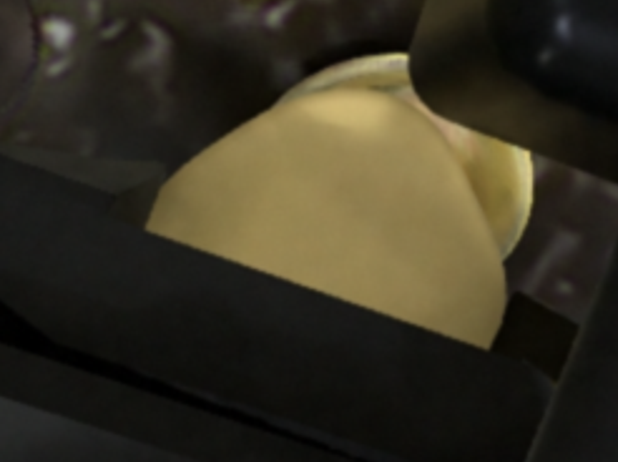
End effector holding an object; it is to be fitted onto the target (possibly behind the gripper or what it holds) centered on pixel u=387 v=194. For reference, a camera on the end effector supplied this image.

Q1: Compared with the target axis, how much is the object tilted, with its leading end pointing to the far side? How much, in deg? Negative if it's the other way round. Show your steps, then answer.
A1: If it were straight, the object would be seen about 32° from end-on
It's seen about 29° from end-on
Its tail end leans 32 - 29 = 3° to the near side, so its leading end points to the far side
So: +3

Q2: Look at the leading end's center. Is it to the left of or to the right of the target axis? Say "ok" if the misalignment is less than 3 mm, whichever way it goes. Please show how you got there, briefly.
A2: Leading end at x=329, y=261, target at x=387, y=194
Gap along the axis ≈ 4.7 mm
Pushed straight on, it lands at x=329, y=248
Its miss has a component of 59.2 px left
Scale that way ≈ 5.31 px/mm
Offset = 59.2 / 5.31 = 11.1 mm
So: left

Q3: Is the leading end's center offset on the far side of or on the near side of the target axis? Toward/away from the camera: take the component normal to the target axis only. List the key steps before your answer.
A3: Leading end at x=329, y=261, target at x=387, y=194
Gap along the axis ≈ 4.7 mm
Pushed straight on, it lands at x=329, y=248
Its miss has a component of 53.4 px to the far side
Scale that way ≈ 4.68 px/mm
Offset = 53.4 / 4.68 = 11.4 mm
So: far side
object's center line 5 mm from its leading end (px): x=329, y=275
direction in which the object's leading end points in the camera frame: [0.01, -0.29, 0.96]
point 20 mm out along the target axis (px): x=392, y=251
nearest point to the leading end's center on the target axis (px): x=388, y=206
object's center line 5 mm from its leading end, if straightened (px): x=328, y=276
